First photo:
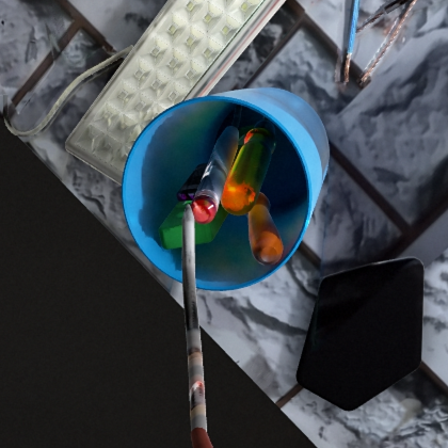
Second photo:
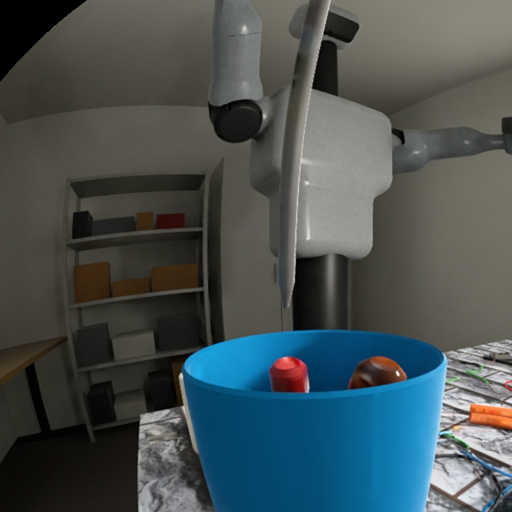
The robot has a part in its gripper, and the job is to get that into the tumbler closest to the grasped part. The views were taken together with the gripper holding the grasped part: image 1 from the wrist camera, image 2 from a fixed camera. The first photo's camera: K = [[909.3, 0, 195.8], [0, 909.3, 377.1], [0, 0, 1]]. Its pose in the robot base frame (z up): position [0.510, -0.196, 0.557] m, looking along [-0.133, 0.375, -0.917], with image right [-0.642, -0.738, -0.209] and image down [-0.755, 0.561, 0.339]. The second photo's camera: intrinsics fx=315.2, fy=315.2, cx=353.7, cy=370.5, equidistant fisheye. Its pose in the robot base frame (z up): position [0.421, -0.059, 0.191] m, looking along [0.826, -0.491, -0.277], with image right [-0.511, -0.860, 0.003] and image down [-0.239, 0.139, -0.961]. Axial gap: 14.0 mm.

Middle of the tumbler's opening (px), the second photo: (313, 350)

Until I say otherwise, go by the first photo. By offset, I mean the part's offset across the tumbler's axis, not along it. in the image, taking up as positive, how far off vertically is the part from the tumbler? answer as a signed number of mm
-2 mm
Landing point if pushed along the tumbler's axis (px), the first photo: (194, 200)
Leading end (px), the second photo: (285, 307)
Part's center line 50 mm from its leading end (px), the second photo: (309, 143)
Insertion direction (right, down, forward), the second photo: [0.00, 0.96, 0.28]

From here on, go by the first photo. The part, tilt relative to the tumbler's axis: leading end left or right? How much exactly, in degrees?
Left, 15.7 degrees
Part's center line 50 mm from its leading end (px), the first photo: (197, 273)
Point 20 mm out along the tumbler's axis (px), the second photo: (312, 287)
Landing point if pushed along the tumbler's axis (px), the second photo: (287, 350)
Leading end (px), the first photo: (187, 206)

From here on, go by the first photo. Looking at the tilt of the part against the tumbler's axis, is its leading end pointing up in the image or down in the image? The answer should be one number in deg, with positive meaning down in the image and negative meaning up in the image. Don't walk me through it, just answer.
-20.5

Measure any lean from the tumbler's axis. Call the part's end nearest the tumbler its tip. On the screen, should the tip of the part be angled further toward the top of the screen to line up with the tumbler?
No
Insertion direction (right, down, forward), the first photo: [0.21, -0.34, 0.92]
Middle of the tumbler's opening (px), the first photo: (214, 197)
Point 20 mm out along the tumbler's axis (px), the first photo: (204, 204)
